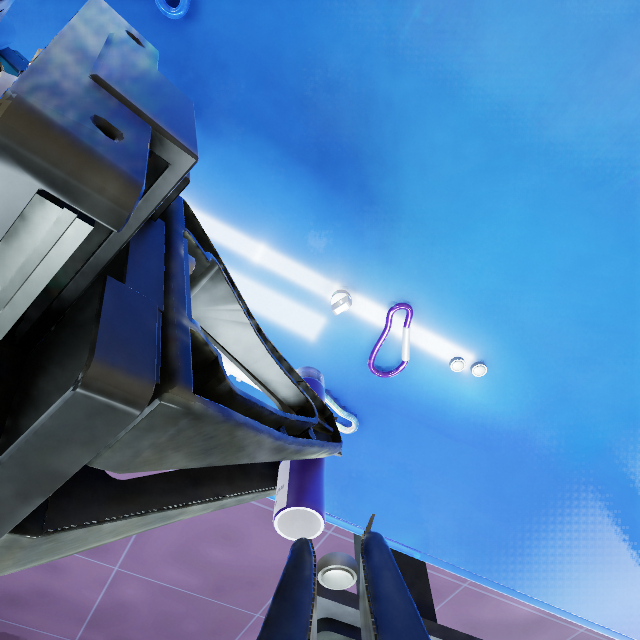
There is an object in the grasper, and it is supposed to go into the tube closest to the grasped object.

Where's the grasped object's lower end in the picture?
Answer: (337, 564)
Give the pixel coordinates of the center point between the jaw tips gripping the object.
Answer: (338, 554)
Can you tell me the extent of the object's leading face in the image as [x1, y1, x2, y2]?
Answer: [316, 551, 357, 577]
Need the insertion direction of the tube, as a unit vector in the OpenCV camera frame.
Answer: [0.02, -0.47, 0.88]
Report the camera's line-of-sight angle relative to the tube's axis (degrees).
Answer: 52°
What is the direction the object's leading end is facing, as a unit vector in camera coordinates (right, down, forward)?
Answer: [0.02, -0.46, 0.89]
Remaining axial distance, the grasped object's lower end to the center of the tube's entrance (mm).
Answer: 12.5 mm
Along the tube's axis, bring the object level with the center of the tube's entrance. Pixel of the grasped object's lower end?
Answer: (336, 515)
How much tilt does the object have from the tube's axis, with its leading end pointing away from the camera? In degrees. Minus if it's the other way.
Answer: 1
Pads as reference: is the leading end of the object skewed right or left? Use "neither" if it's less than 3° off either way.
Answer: neither
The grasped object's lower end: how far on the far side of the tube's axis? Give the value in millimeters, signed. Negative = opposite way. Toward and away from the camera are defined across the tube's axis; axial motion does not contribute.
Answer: -3.7
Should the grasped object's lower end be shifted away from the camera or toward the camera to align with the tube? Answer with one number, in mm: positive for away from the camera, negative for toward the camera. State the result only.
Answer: 3.7
